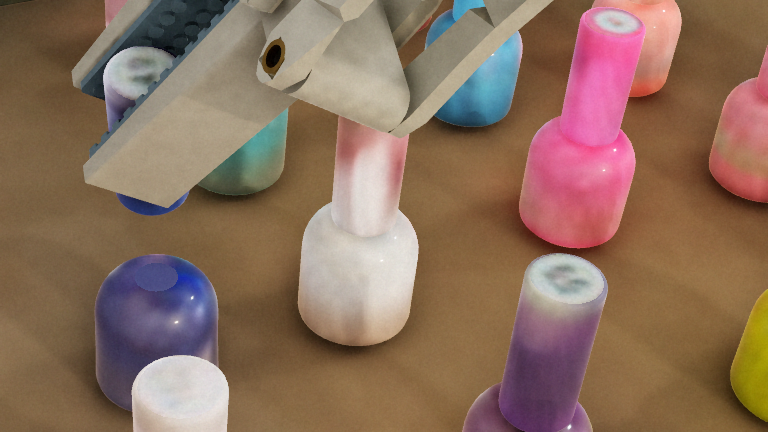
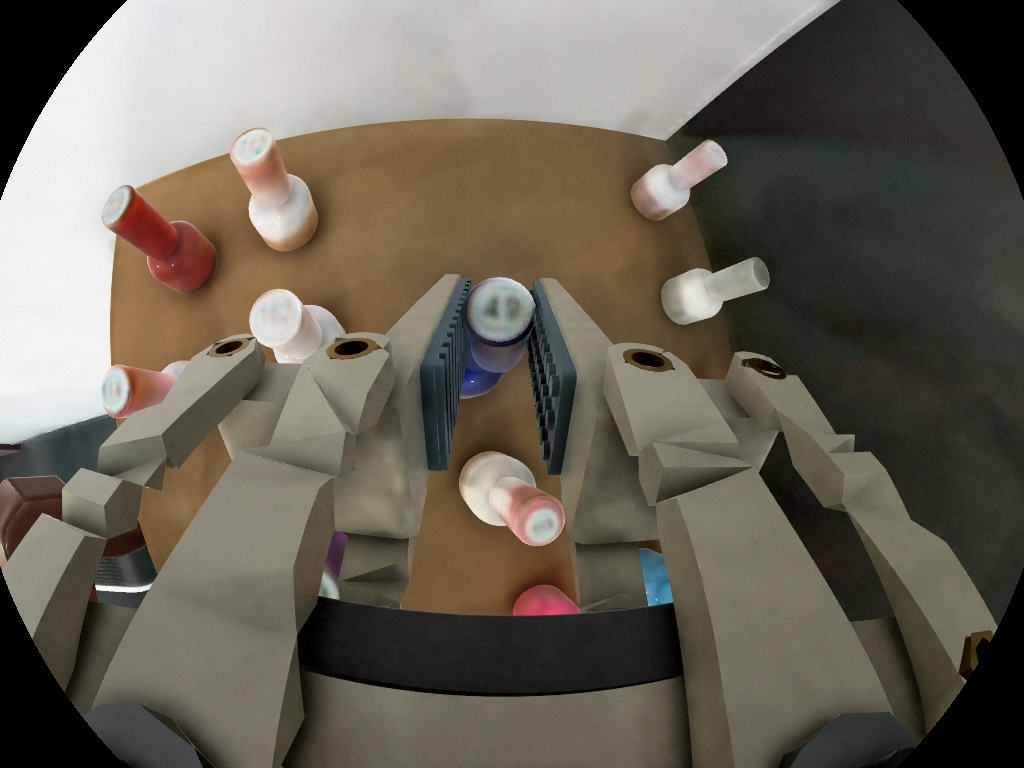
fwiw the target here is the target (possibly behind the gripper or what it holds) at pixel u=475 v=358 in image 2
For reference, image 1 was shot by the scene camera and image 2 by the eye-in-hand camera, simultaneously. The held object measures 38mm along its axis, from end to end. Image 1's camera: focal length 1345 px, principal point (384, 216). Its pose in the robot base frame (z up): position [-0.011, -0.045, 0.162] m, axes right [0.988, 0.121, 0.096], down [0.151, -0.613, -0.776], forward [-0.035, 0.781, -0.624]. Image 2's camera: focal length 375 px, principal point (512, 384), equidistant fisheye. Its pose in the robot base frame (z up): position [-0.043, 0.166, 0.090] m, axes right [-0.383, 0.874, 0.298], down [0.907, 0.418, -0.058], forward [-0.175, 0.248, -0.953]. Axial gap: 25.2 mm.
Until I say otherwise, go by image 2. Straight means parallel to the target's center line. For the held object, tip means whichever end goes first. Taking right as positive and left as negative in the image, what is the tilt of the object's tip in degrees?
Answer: 14°
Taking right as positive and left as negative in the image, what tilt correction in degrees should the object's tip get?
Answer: -14°
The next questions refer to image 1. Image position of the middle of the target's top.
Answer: (156, 277)
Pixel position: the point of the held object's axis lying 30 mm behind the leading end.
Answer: (146, 98)
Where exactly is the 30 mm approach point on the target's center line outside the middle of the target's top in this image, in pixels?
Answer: (155, 174)
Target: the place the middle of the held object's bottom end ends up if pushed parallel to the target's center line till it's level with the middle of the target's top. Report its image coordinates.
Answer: (153, 272)
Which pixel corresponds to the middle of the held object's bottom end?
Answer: (152, 187)
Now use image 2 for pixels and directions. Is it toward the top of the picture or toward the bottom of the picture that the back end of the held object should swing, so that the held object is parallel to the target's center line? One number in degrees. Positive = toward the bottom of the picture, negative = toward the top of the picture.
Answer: 4
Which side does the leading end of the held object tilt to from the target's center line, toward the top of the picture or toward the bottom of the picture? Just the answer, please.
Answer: Down
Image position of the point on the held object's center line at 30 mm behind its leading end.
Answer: (498, 319)
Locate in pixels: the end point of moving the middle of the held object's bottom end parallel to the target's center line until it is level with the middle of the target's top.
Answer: (480, 357)
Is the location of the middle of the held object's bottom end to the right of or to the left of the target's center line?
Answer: Right
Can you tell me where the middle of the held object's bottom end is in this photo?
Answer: (497, 347)
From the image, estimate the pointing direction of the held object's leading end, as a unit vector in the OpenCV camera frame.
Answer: [-0.05, 0.13, 0.99]
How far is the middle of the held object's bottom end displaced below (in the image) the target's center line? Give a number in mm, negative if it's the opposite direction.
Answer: -0.3
